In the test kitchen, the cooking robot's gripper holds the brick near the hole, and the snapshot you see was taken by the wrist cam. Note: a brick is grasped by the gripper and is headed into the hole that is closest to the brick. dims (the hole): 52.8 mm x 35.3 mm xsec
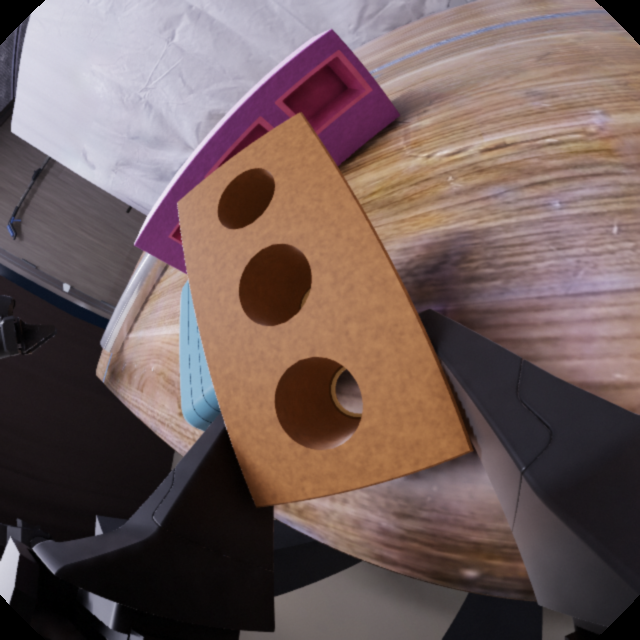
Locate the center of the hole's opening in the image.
[251, 163]

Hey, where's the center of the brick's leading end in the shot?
[260, 181]

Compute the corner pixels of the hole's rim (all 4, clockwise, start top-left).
[258, 123], [292, 152], [245, 200], [210, 175]

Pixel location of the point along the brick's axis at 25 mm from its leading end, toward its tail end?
[279, 233]

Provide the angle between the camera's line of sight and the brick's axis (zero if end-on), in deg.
44

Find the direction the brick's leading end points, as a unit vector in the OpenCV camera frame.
[-0.35, -0.89, 0.28]

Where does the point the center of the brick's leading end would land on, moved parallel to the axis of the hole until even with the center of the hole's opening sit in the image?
[245, 131]

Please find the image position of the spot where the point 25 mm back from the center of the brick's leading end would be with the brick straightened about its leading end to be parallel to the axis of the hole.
[268, 209]

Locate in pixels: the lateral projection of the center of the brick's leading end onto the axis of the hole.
[271, 239]

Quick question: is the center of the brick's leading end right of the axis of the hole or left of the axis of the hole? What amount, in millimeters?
1.7 mm left

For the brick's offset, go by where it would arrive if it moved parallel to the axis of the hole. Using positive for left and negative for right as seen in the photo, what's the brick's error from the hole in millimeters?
+1.7 mm

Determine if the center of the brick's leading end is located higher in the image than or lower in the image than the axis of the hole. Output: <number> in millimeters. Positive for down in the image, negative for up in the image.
-25.4

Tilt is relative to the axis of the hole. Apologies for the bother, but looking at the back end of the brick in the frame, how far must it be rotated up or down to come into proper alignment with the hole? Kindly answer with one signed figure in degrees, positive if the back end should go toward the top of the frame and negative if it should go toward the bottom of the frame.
+23°

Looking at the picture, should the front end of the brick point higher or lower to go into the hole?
lower

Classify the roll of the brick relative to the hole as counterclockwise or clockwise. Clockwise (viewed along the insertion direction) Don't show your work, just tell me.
Clockwise

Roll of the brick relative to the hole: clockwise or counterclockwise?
Clockwise

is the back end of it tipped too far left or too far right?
right

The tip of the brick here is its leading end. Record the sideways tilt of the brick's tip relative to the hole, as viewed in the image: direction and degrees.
Left, 6°
